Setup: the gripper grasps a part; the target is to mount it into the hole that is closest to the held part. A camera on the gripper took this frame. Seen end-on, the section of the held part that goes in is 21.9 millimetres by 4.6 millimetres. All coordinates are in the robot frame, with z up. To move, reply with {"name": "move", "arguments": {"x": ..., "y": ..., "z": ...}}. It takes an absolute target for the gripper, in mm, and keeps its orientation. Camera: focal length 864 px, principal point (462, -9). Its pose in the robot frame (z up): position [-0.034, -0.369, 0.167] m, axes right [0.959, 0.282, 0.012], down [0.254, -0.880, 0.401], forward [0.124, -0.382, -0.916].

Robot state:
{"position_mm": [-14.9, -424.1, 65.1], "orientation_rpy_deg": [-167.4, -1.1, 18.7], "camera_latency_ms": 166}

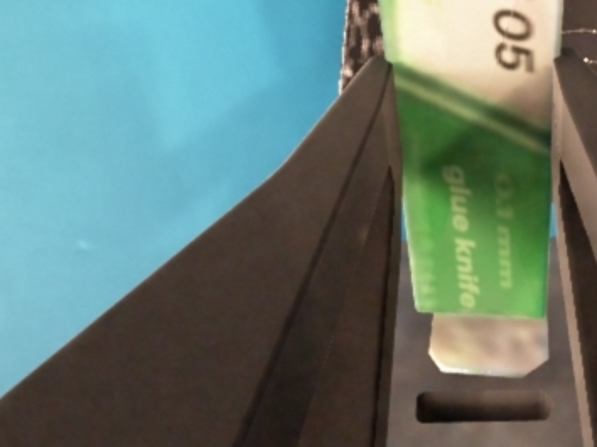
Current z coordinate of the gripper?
65.1
